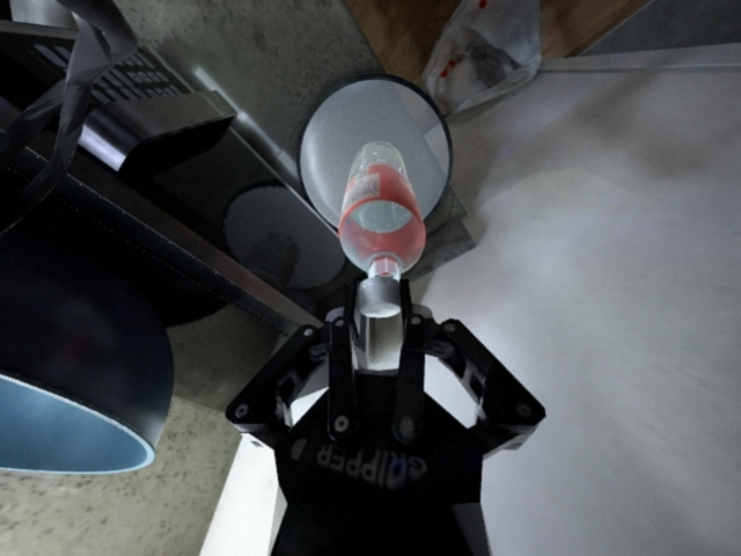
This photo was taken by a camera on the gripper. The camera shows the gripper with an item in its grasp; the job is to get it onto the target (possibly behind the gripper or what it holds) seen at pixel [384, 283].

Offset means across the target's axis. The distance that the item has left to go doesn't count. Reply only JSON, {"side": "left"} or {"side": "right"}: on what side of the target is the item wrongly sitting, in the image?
{"side": "left"}
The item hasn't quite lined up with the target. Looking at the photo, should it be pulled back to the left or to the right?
It should be pulled back to the right.
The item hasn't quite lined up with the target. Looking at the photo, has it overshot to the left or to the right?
It has overshot to the left.
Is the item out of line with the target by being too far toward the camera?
Yes
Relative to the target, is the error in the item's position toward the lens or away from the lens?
Toward the lens
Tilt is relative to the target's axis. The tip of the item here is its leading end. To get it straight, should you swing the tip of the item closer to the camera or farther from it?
farther
